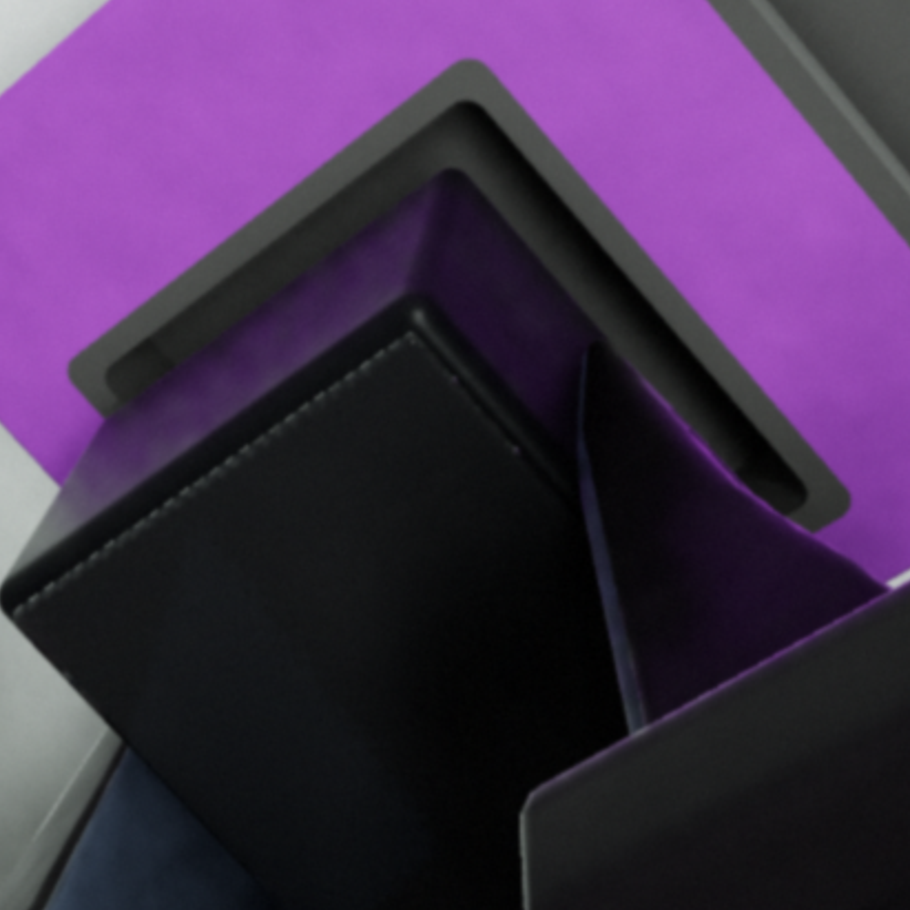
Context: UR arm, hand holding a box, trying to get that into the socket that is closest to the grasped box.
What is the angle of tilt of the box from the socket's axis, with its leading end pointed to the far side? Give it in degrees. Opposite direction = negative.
0
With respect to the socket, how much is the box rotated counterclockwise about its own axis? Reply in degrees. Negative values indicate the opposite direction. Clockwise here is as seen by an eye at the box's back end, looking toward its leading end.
0
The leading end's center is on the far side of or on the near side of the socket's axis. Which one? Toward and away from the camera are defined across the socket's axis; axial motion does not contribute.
far side
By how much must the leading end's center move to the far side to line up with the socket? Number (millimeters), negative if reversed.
-3.5
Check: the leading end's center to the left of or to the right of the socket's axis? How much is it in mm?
left, 0.2 mm
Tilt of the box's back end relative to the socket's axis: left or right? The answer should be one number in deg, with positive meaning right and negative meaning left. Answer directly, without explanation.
0
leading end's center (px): (431, 480)
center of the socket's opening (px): (444, 434)
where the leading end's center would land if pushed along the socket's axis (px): (435, 463)
